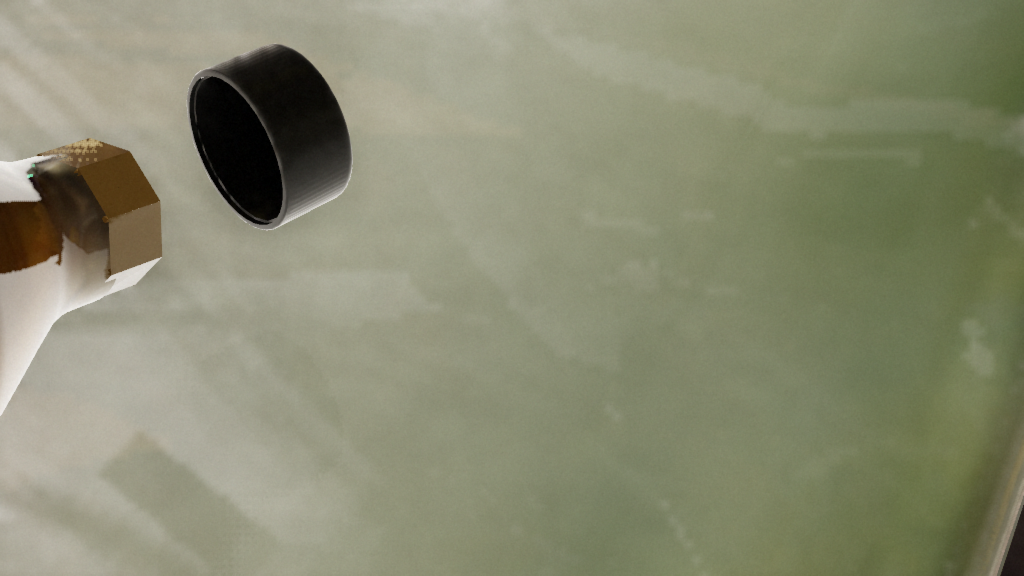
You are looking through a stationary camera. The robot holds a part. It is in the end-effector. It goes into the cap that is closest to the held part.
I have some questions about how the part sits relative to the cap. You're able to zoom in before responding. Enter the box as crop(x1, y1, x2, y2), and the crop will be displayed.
crop(0, 0, 440, 440)
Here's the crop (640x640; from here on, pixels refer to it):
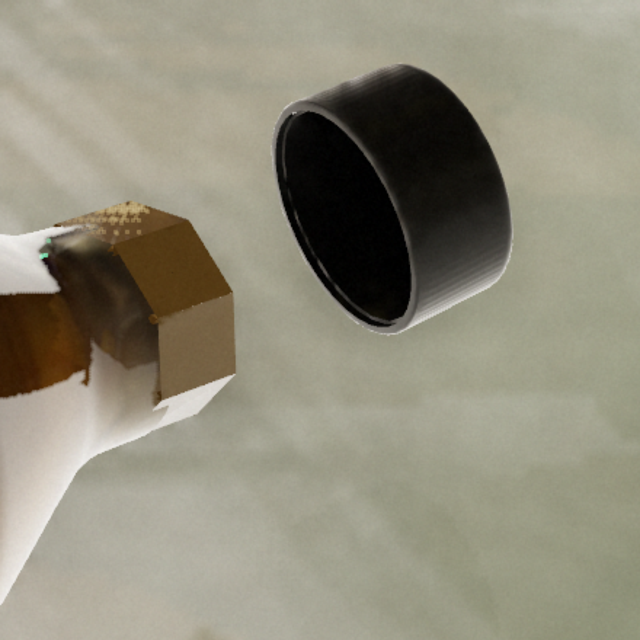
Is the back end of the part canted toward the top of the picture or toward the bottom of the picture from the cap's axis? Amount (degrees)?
5° up
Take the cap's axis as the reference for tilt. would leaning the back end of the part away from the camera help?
yes
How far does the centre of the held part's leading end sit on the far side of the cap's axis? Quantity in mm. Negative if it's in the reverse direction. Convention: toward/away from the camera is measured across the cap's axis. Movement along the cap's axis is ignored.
-0.4
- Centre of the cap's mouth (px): (344,220)
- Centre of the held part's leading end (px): (165,307)
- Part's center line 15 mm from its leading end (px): (65,339)
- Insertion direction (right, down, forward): [0.77, -0.40, 0.50]
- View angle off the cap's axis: 64°
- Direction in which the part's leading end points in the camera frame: [0.63, -0.27, 0.73]
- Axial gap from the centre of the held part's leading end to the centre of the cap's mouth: 25.9 mm
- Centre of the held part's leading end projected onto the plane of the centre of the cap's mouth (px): (348,225)
